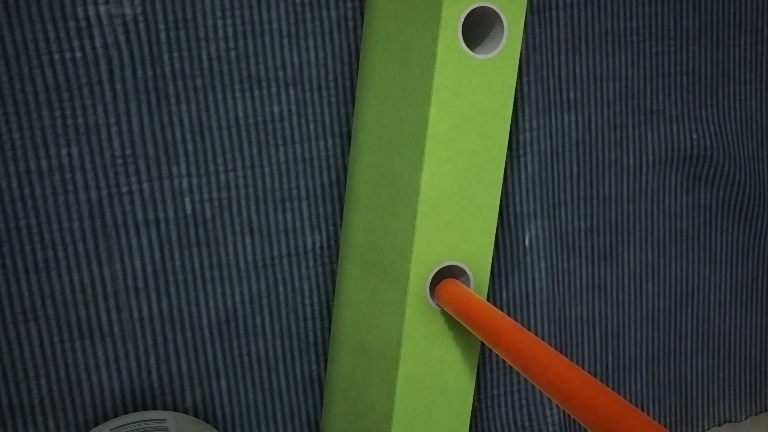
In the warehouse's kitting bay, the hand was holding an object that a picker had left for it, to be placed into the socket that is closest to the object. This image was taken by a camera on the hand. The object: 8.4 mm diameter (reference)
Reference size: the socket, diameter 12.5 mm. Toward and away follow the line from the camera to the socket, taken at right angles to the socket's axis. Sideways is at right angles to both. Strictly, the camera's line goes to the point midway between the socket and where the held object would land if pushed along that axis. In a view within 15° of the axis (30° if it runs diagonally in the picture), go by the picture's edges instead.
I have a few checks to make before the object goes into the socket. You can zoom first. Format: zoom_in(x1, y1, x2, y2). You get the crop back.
zoom_in(390, 240, 500, 350)
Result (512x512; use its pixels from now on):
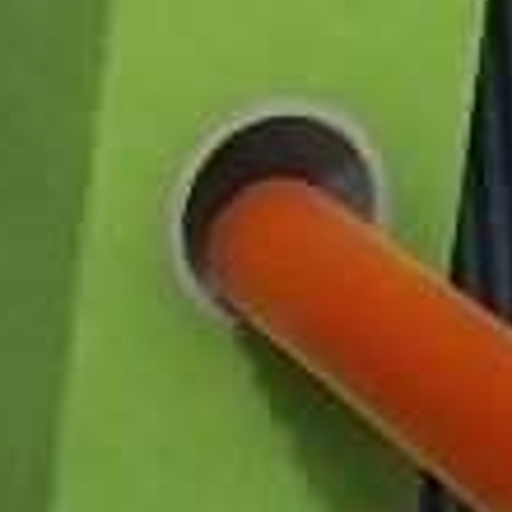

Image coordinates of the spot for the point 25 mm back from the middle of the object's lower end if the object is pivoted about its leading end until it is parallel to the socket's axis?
(477, 372)

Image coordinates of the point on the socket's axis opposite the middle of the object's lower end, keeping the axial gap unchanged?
(287, 223)

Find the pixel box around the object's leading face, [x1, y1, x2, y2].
[205, 176, 339, 314]

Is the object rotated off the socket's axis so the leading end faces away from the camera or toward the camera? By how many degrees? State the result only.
Away, 4°

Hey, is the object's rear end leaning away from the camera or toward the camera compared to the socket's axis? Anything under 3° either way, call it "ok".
Toward

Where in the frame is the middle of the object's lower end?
(272, 245)

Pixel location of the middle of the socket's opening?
(279, 218)

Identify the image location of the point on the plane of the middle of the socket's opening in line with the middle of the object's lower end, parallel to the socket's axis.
(264, 240)

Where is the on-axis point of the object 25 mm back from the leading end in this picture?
(443, 377)

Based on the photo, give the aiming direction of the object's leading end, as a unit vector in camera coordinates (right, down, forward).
[-0.28, -0.19, 0.94]

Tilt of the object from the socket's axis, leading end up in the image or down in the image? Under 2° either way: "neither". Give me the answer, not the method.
Up

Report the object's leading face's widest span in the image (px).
143 px

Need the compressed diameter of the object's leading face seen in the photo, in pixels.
128 px

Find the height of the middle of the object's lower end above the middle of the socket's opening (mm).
1 mm
